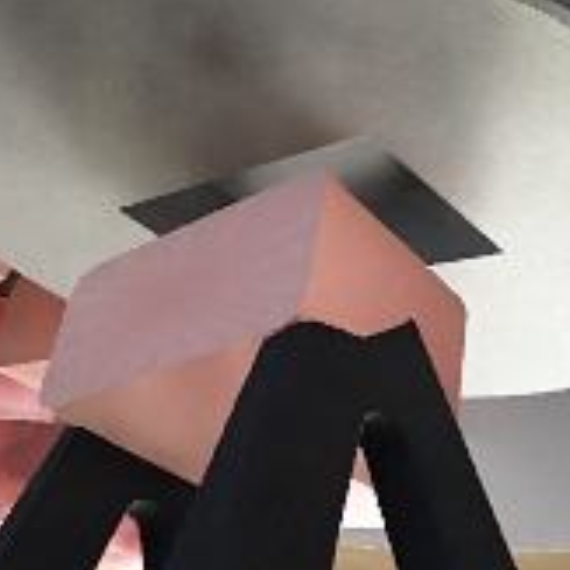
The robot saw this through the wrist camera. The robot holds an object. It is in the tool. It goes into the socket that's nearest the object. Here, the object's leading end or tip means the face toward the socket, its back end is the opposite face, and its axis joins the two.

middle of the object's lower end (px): (266, 279)
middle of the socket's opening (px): (302, 228)
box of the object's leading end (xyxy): [76, 162, 465, 370]
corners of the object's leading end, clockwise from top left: (76, 268), (328, 162), (465, 291), (218, 370)
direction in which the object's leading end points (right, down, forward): [0.13, -0.81, 0.58]
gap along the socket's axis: 7.5 mm
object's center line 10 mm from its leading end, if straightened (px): (246, 359)
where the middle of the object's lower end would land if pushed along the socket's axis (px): (280, 222)

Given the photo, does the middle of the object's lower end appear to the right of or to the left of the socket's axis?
left

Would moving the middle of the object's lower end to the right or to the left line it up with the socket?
right

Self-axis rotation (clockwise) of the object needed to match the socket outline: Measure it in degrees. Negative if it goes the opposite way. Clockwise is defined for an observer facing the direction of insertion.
+0.4

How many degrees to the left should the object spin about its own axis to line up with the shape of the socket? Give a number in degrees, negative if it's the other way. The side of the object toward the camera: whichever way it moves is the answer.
-0.4

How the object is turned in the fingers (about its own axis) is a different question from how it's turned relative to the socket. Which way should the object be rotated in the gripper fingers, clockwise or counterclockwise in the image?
Counterclockwise

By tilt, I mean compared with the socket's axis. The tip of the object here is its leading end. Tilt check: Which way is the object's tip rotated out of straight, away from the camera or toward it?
The tip is rotated 9.8° away from the camera.

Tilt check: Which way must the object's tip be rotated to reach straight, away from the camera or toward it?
The tip must be rotated 9.8° toward the camera.

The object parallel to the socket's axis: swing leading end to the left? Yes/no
no

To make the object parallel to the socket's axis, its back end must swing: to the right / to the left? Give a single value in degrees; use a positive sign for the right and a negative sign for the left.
-1.9

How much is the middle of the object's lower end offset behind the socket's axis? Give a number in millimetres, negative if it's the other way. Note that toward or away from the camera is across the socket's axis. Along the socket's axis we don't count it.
0.0
